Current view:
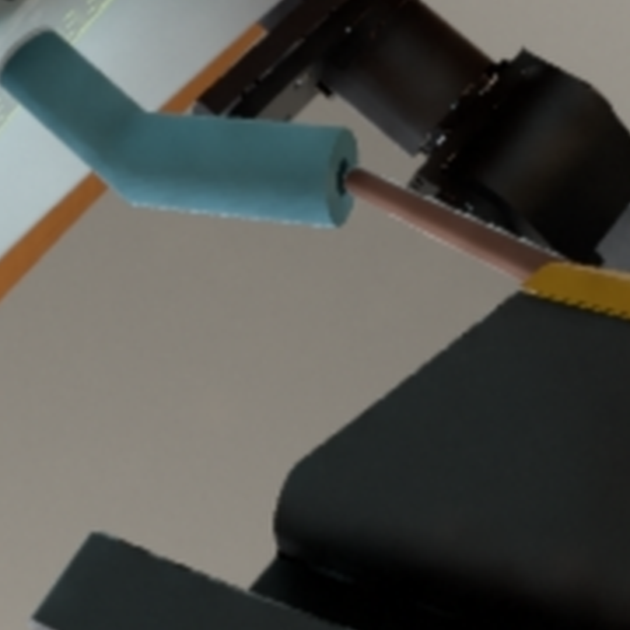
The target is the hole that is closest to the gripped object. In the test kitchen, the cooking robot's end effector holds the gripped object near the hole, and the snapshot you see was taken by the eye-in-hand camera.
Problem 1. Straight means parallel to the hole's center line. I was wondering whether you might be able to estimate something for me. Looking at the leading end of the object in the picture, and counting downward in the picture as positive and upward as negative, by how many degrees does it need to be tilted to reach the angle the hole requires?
+18°
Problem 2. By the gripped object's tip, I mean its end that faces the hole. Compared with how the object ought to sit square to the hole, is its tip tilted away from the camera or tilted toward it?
Away from the camera
